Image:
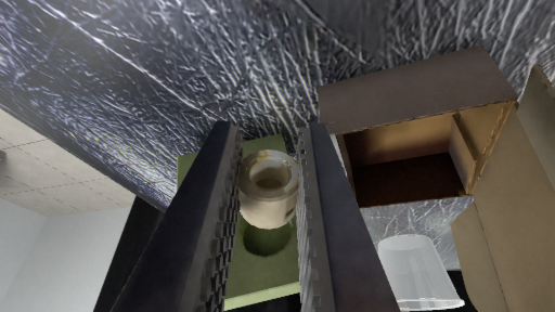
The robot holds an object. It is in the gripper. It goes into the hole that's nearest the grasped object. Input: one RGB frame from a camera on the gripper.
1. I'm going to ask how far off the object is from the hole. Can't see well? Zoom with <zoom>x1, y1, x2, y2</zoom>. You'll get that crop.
<zoom>220, 140, 390, 310</zoom>
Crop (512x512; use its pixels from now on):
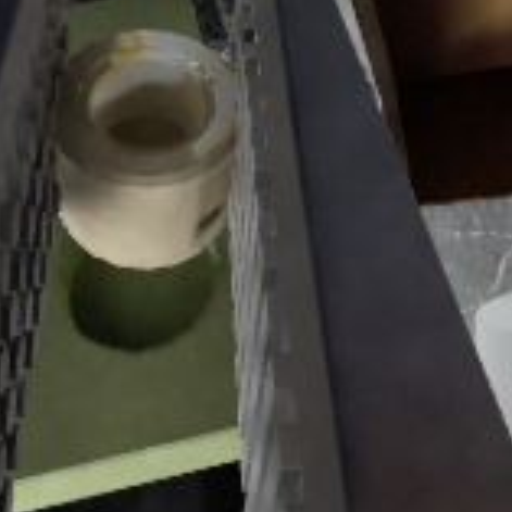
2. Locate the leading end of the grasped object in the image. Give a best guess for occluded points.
x=145, y=192
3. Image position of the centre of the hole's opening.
x=136, y=267
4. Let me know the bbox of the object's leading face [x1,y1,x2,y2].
[57, 123, 231, 273]
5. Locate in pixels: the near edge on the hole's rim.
x=161, y=346
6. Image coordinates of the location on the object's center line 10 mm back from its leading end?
x=146, y=138
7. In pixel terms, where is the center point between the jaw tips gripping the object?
x=150, y=60
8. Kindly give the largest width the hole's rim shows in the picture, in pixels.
166
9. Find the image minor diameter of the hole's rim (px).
155
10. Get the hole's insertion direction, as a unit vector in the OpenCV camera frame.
[0.10, 0.58, 0.81]
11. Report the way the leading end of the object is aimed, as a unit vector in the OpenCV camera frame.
[-0.03, 0.68, 0.74]
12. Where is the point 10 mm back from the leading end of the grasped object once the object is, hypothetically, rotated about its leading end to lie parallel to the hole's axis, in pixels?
x=132, y=149
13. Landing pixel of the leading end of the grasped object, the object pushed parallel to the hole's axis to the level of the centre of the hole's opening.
x=171, y=285
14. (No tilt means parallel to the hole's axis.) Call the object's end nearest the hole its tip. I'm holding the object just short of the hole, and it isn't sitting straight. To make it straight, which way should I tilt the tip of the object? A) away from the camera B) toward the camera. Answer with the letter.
A
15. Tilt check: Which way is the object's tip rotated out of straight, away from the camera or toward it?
The tip is rotated 4° toward the camera.
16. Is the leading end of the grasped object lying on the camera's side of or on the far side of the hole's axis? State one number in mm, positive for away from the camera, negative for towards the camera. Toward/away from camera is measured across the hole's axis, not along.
-4
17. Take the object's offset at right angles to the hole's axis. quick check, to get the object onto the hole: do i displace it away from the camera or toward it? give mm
away from the camera, 4 mm
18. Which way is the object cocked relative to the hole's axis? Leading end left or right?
Left
